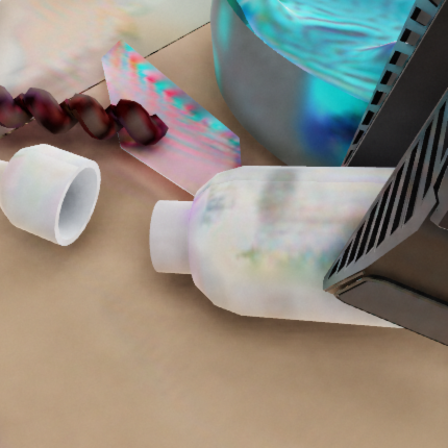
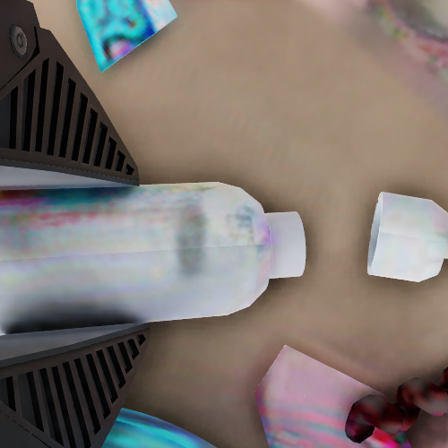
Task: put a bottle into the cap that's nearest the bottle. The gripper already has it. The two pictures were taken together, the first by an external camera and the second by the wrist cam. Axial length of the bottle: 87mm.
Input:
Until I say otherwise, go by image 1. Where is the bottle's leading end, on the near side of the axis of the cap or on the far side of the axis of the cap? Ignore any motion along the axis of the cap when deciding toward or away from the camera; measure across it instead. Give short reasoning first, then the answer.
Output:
Image 1: leading end at [159, 236], cap at [78, 203]
Image 2: leading end at [297, 244], cap at [374, 233]
Let g be the gap along the axis, d the offset away from image 1's camera, and s the offset downward in image 1
s ≈ 0.2 mm
In image 1 it looks 19.1 mm out along the axis: 0.92 g + 0.39 d = 19.1
In image 2 it looks 5.5 mm across the axis (down is positive): 0.75 d - 0.66 s = 5.5
Solving: g = 17.6 mm, d = 7.5 mm
Final answer: far side
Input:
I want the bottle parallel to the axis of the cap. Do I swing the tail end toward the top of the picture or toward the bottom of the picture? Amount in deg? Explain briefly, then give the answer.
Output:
Leading end at [159, 236]
30 mm back along its center line: [302, 242]
If it were straight, that would be at [293, 288]
The difference has a component of 45.7 px toward the top of the picture
At about 4.93 px/mm, that's 45.7 / 4.93 = 9.3 mm
Its tail end leans asin(9.3 / 30) = 18° that way, so its leading end points toward the bottom of the picture
Final answer: down, 18 degrees
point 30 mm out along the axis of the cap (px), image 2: [247, 212]
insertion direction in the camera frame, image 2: [0.98, 0.15, 0.15]
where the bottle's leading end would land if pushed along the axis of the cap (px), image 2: [369, 255]
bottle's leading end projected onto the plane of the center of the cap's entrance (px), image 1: [89, 209]
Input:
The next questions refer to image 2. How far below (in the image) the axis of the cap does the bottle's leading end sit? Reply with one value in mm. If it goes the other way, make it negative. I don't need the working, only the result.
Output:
5.4
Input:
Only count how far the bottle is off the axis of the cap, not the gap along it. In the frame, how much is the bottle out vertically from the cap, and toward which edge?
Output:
5.4 mm, toward the bottom edge
